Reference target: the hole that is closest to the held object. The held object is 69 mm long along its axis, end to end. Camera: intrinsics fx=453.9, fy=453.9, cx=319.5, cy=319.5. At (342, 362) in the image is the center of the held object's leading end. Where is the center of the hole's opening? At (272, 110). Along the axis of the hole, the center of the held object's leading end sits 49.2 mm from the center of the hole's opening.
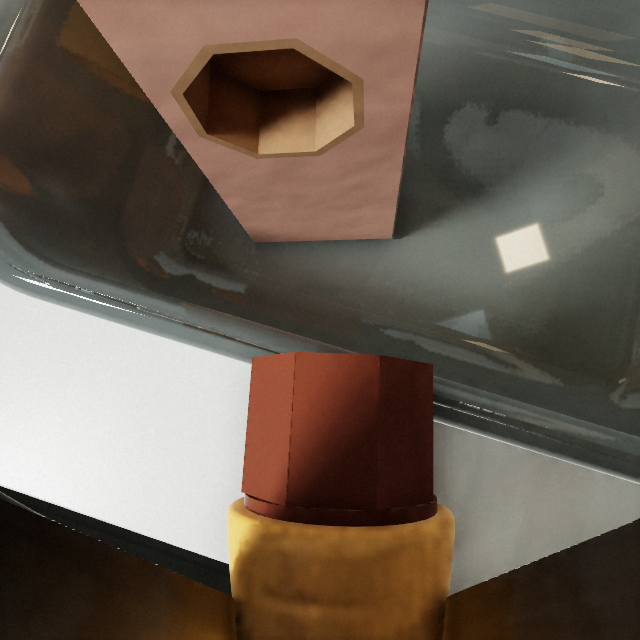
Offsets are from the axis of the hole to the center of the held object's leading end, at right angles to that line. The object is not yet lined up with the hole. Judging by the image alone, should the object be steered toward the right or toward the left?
Toward the left
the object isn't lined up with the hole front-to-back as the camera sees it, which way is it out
forward, toward the camera
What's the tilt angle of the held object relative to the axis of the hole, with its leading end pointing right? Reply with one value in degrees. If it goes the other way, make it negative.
1.1
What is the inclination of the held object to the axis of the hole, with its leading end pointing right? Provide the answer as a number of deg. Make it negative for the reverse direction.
1.1
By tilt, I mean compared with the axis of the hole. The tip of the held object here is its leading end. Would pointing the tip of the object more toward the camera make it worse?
No
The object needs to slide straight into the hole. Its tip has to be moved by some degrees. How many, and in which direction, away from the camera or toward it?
2.1 degrees, toward the camera.
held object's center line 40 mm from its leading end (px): (339, 616)
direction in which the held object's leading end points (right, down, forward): [0.02, -0.98, 0.21]
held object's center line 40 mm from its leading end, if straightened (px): (343, 611)
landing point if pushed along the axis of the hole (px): (342, 108)
